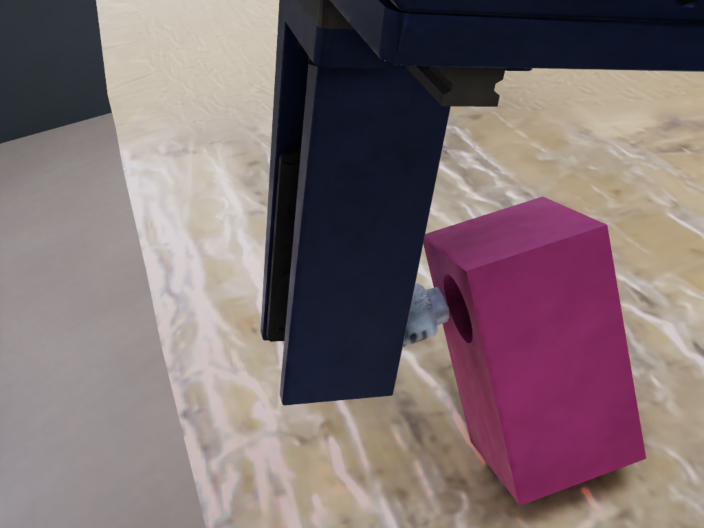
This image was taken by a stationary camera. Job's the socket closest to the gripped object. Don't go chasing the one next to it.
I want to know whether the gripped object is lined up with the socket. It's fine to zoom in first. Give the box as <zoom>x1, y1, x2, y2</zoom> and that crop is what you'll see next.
<zoom>360, 230, 520, 390</zoom>
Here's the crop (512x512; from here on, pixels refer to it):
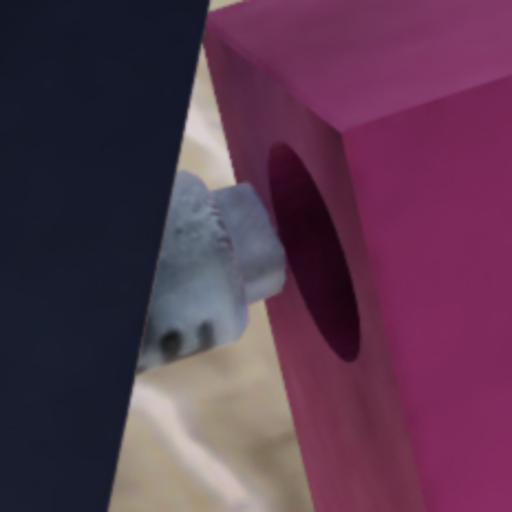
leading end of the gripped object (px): [269, 235]
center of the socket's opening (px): [313, 251]
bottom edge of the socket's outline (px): [351, 363]
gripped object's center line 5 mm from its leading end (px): [208, 255]
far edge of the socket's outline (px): [287, 259]
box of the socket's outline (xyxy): [268, 140, 360, 362]
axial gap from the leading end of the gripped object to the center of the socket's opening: 1.5 mm
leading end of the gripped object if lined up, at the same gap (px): [294, 257]
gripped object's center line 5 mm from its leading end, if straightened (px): [208, 255]
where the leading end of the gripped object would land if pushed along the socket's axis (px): [287, 229]

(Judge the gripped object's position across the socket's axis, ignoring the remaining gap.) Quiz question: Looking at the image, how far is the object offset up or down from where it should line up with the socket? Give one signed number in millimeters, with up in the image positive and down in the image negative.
+2.2 mm

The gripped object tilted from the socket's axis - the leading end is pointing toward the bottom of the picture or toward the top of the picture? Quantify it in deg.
0°

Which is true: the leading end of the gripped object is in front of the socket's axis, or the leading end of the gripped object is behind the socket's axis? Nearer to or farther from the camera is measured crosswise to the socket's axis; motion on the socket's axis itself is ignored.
behind

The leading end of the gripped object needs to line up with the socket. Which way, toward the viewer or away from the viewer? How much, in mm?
5.6 mm toward
